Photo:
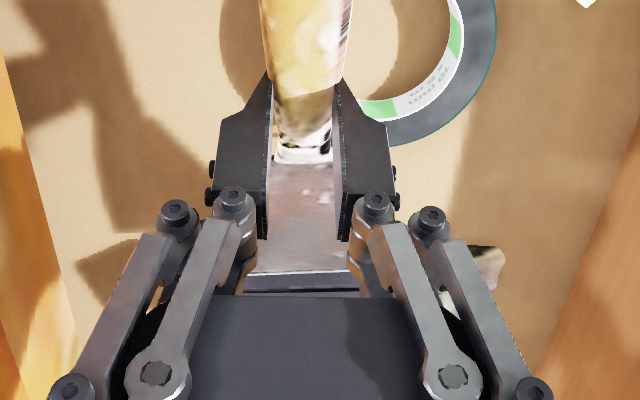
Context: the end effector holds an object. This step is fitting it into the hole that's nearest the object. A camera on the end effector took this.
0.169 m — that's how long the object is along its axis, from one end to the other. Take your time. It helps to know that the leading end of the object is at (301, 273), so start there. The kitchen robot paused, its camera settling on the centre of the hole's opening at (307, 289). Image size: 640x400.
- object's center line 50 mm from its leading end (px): (301, 203)
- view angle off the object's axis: 34°
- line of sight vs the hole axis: 33°
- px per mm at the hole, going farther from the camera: 1.7
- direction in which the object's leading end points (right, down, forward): [-0.02, 0.66, 0.75]
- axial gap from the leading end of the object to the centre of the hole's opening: 18 mm
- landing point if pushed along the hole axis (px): (300, 293)

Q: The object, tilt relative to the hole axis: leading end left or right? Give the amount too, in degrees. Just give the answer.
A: right, 1°

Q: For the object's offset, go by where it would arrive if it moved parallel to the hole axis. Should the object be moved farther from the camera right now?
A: Yes

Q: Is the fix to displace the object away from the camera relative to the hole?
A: Yes

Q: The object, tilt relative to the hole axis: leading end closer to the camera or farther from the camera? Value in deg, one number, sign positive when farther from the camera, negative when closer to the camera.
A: 1
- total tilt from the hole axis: 1°
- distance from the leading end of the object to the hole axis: 4 mm
